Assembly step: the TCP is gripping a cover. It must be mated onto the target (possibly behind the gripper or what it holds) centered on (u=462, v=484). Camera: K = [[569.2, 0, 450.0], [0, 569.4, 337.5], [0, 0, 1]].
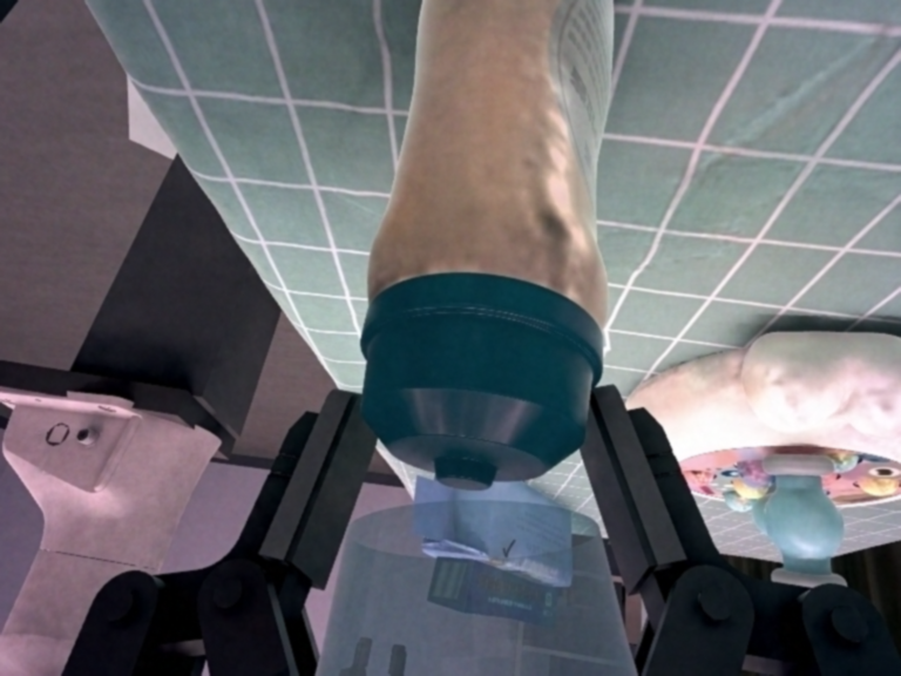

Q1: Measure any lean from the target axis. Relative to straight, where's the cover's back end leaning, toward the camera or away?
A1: It's leaning toward the camera.

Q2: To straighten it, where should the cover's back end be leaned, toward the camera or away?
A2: It should be leaned away from the camera.

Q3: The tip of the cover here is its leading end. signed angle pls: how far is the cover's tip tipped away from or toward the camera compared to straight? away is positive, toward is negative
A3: +5°

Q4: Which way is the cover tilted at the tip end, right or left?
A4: Left

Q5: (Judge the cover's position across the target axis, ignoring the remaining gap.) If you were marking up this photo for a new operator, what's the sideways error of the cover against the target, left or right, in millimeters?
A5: Right, 3.1 mm

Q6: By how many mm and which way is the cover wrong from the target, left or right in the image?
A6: 3.1 mm right

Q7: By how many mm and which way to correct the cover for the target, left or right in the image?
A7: 3.1 mm left

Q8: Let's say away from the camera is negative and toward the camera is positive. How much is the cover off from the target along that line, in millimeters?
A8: -9.4 mm

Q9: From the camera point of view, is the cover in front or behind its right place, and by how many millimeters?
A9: Behind, 9.4 mm
